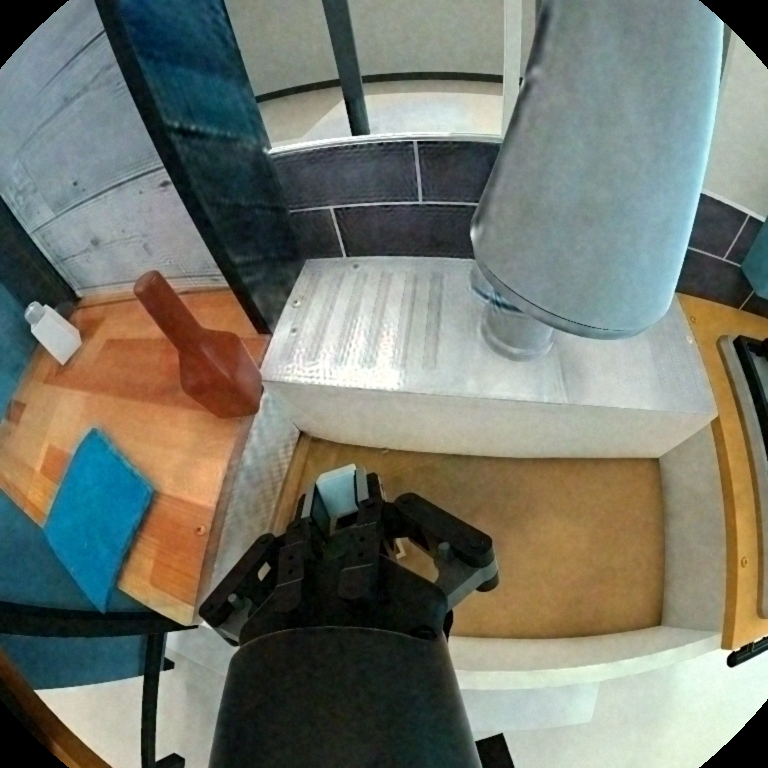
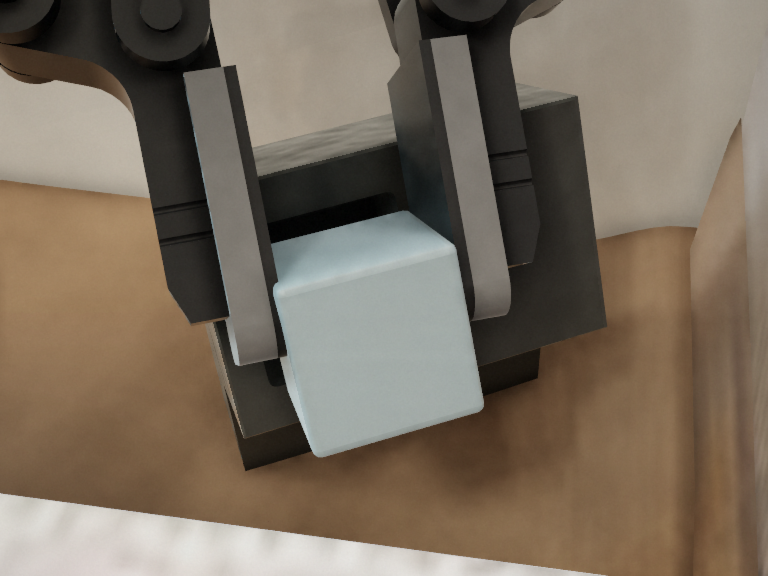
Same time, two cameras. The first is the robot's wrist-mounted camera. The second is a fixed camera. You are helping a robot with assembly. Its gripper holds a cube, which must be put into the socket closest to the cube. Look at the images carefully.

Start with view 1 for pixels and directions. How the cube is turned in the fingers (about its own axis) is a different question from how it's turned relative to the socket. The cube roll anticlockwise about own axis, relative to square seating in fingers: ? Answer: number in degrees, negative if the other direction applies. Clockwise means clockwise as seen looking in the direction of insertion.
5
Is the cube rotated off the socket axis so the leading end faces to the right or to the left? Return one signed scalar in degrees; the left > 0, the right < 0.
2
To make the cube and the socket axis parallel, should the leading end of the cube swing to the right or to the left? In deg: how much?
2° right
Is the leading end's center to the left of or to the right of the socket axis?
left
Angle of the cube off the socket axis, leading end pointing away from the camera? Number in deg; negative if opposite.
2
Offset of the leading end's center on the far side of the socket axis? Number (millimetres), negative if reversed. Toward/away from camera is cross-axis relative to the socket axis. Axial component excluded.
-0.1
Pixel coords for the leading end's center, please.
(348, 507)
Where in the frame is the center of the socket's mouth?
(354, 517)
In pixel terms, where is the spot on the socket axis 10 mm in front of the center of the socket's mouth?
(348, 503)
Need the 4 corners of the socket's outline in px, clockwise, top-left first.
(337, 518), (373, 505), (374, 516), (334, 531)
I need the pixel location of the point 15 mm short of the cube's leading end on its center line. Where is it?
(340, 485)
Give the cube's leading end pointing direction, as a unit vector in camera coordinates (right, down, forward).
[0.33, 0.94, -0.04]
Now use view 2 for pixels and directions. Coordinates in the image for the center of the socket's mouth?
(331, 290)
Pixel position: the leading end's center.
(348, 302)
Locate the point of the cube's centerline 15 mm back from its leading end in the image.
(369, 332)
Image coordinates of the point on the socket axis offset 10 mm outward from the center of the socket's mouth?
(347, 308)
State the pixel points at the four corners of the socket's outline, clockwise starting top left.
(230, 233), (394, 190), (423, 343), (270, 388)
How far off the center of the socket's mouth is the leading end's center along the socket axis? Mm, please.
8.0 mm
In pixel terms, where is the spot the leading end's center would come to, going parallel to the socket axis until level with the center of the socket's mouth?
(335, 288)
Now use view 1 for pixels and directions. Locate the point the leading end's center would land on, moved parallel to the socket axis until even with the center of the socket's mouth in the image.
(353, 518)
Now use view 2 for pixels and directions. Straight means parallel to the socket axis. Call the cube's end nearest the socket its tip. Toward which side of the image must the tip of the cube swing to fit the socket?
Left
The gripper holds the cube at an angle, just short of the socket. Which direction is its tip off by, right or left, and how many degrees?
Right, 3 degrees
